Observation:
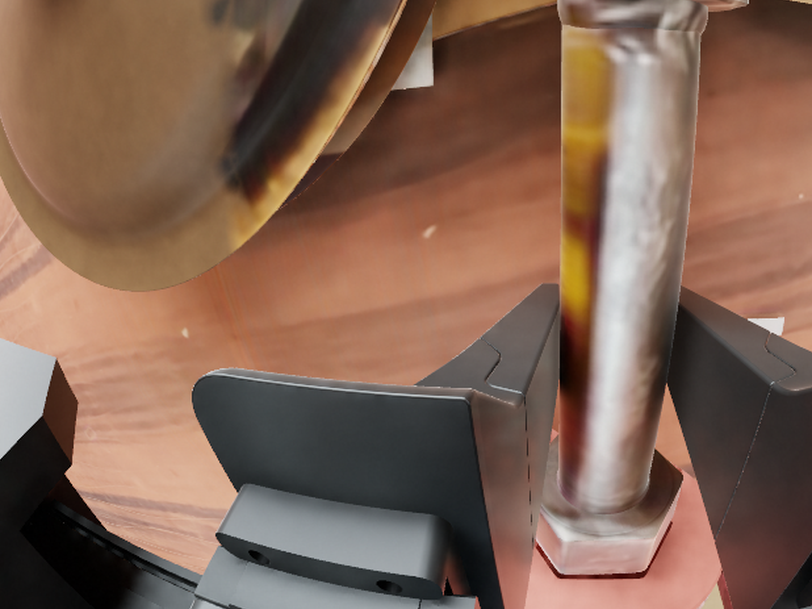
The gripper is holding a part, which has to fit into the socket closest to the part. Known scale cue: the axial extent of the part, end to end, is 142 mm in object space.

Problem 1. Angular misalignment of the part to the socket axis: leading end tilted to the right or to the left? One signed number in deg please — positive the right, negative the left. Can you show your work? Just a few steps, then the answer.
Leading end at (598, 520)
50 mm back along its center line: (612, 389)
If it were straight, that would be at (625, 380)
The difference has a component of 11.2 px to the left
At about 4.54 px/mm, that's 11.2 / 4.54 = 2.5 mm
Its tail end leans asin(2.5 / 50) = 3° that way, so its leading end points to the right
Final answer: 3
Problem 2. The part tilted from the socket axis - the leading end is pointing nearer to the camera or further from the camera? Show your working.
Leading end at (598, 520)
50 mm back along its center line: (612, 389)
If it were straight, that would be at (625, 380)
The difference has a component of 10.0 px nearer to the camera
At about 2.56 px/mm, that's 10.0 / 2.56 = 3.9 mm
Its tail end leans asin(3.9 / 50) = 4° that way, so its leading end points further from the camera
Final answer: further
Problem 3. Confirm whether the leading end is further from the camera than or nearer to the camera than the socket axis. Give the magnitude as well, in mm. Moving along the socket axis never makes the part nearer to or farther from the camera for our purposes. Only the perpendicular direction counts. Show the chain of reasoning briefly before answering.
Leading end at (598, 520), socket at (597, 524)
Gap along the axis ≈ 2.2 mm
Pushed straight in, it lands at (597, 524)
Its miss has a component of 0.5 px nearer to the camera
Scale that way ≈ 2.61 px/mm
Offset = 0.5 / 2.61 = 0.2 mm
Final answer: 0.2 mm nearer
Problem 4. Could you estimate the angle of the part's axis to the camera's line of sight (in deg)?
35
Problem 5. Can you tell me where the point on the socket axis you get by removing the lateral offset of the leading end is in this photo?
(598, 519)
